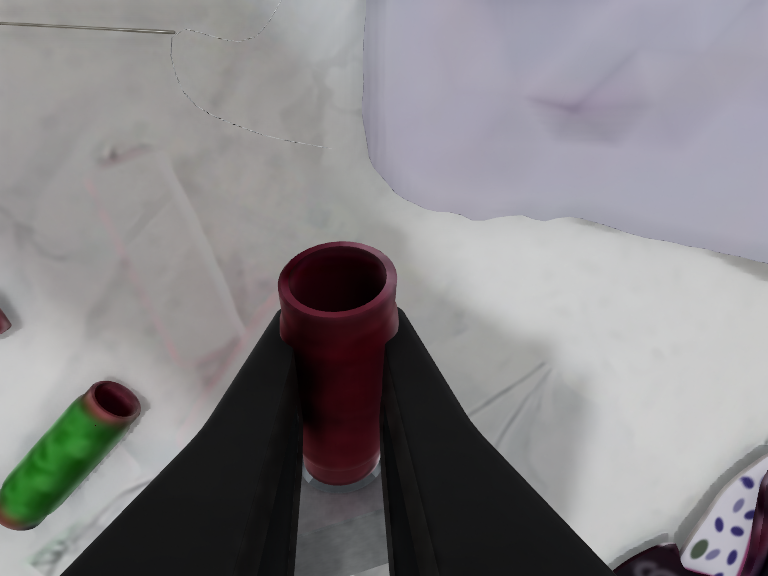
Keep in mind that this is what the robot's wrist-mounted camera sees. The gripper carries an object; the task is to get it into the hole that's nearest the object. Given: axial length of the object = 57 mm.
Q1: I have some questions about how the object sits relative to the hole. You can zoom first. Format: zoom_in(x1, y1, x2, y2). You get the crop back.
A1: zoom_in(160, 206, 530, 576)
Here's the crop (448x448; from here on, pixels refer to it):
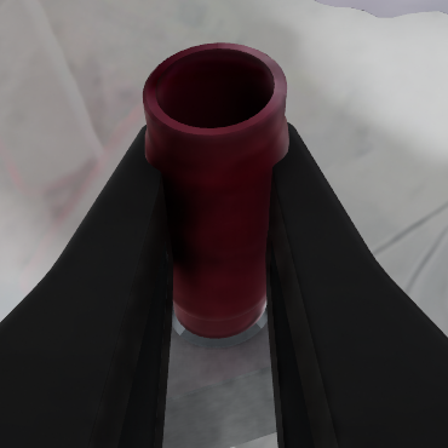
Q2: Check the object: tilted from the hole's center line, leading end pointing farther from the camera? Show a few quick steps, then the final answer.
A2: If it were straight, the object would be seen about 27° from end-on
It's seen about 22° from end-on
Its tail end leans 27 - 22 = 5° closer to the camera, so its leading end points farther from the camera
Final answer: Yes
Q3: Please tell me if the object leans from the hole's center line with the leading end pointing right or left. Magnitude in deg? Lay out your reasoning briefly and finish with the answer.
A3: Leading end at (221, 301)
50 mm back along its center line: (216, 126)
If it were straight, that would be at (221, 99)
The difference has a component of 5.3 px left
At about 8.89 px/mm, that's 5.3 / 8.89 = 0.6 mm
Its tail end leans asin(0.6 / 50) = 1° that way, so its leading end points right
Final answer: 1° right
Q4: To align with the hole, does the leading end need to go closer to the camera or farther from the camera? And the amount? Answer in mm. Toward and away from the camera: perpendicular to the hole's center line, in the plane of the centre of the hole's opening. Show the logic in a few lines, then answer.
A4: Leading end at (221, 301), hole at (221, 306)
Gap along the axis ≈ 6.2 mm
Pushed straight in, it lands at (220, 318)
Its miss has a component of 11.5 px closer to the camera
Scale that way ≈ 5.55 px/mm
Offset = 11.5 / 5.55 = 2.1 mm
Final answer: 2.1 mm farther
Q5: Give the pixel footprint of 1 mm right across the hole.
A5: 5.9
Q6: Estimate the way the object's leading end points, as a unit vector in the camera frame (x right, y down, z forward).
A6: [-0.04, 0.59, 0.81]
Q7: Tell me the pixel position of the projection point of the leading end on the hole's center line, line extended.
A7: (221, 289)
